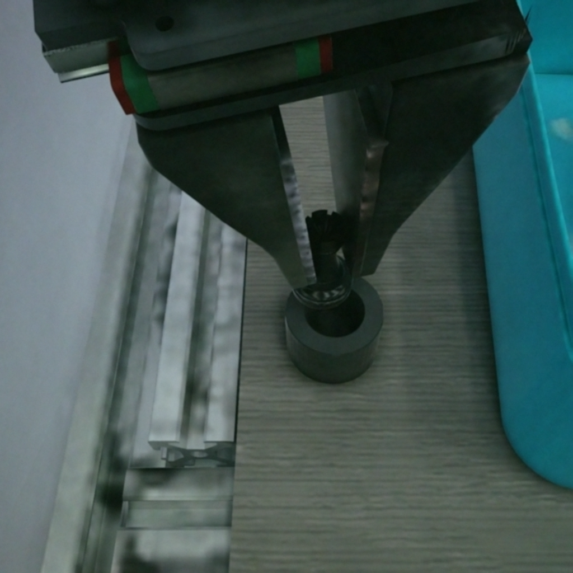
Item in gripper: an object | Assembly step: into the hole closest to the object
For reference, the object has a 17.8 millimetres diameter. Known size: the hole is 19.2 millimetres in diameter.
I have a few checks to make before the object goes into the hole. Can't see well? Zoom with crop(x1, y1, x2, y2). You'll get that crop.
crop(200, 160, 410, 370)
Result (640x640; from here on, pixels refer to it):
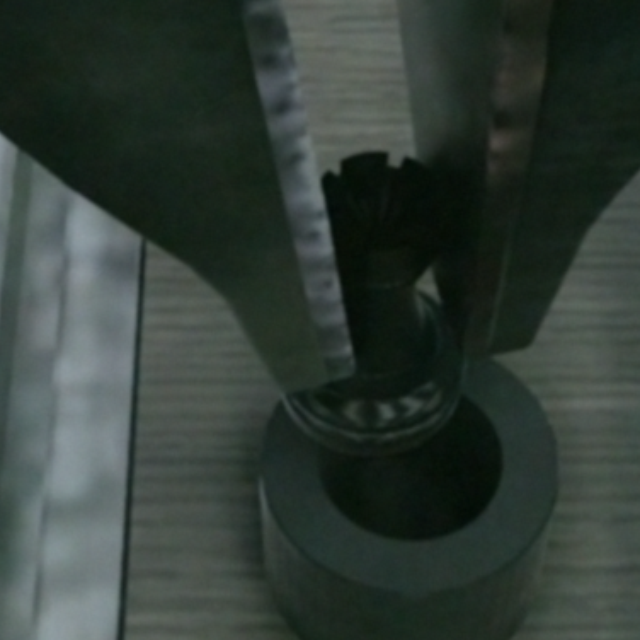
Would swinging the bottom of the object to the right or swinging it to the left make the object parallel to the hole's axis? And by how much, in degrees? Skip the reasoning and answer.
0°
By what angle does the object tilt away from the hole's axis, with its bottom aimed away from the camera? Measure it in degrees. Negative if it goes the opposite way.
-2
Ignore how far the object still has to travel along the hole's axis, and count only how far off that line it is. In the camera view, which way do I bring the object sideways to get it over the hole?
To the right
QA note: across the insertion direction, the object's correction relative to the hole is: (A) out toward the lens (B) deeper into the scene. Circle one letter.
B
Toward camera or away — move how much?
1.5 mm away from the camera.
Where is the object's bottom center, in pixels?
(369, 382)
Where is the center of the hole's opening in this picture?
(409, 457)
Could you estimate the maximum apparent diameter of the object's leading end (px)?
182
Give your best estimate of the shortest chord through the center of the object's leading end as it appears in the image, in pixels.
149
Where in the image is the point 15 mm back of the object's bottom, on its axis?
(374, 288)
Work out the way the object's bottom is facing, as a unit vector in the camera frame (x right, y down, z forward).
[0.02, 0.56, 0.83]
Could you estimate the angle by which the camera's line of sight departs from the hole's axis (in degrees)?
30
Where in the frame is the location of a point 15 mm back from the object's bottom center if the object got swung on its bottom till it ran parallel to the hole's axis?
(373, 293)
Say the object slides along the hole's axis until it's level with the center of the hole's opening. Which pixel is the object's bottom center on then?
(366, 468)
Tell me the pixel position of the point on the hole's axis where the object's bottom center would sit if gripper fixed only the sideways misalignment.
(416, 371)
